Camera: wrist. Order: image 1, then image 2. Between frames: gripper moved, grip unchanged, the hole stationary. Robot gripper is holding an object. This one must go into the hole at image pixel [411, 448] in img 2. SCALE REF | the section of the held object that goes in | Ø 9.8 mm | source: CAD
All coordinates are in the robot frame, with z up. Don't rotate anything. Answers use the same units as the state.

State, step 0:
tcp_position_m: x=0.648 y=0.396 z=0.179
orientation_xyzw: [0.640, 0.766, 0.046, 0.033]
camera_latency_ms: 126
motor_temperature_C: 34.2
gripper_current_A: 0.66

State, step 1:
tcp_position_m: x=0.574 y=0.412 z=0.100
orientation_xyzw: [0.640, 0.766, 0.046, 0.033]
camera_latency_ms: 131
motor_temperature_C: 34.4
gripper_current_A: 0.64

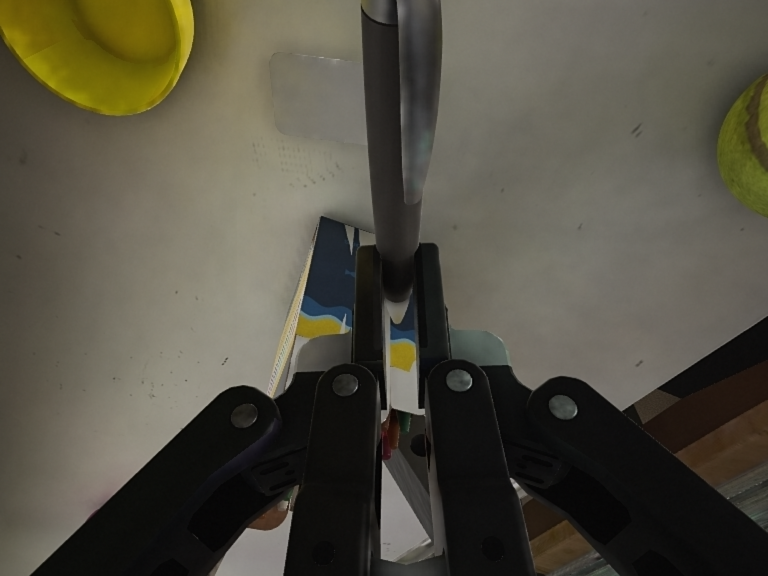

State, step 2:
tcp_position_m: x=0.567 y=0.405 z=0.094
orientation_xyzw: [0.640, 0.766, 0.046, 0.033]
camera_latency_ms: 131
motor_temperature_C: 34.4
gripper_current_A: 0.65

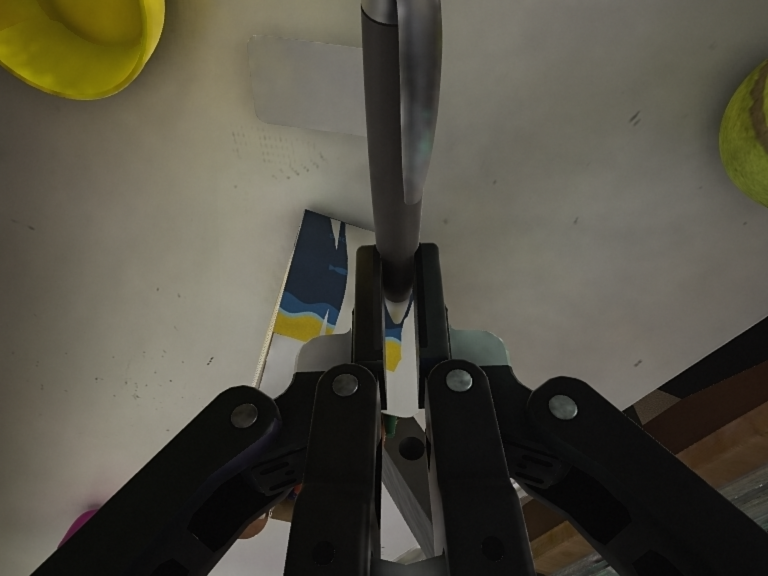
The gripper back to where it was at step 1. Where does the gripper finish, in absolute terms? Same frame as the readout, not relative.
x=0.574 y=0.412 z=0.100
